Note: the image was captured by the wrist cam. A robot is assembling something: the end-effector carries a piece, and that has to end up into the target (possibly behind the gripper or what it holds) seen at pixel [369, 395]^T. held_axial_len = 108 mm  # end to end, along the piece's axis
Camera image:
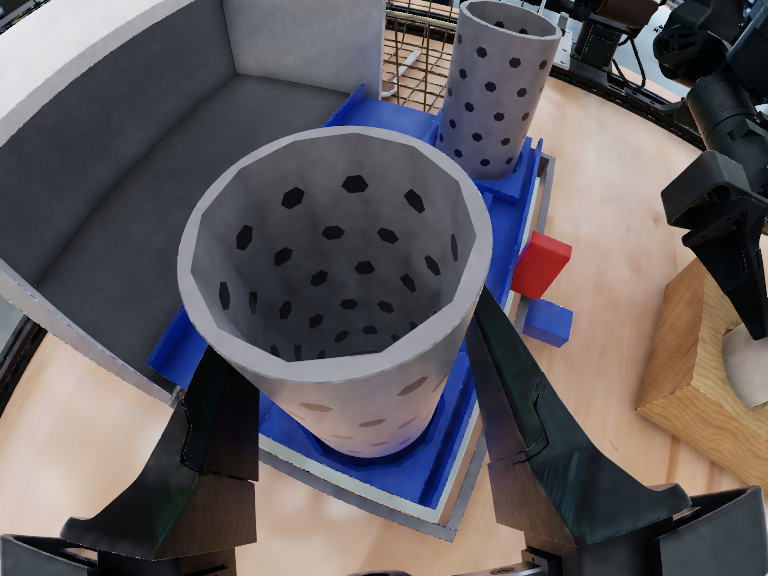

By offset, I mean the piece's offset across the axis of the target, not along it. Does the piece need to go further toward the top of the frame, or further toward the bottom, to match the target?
Further toward the bottom
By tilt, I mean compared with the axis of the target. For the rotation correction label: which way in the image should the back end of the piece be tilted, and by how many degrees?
Right, 4°
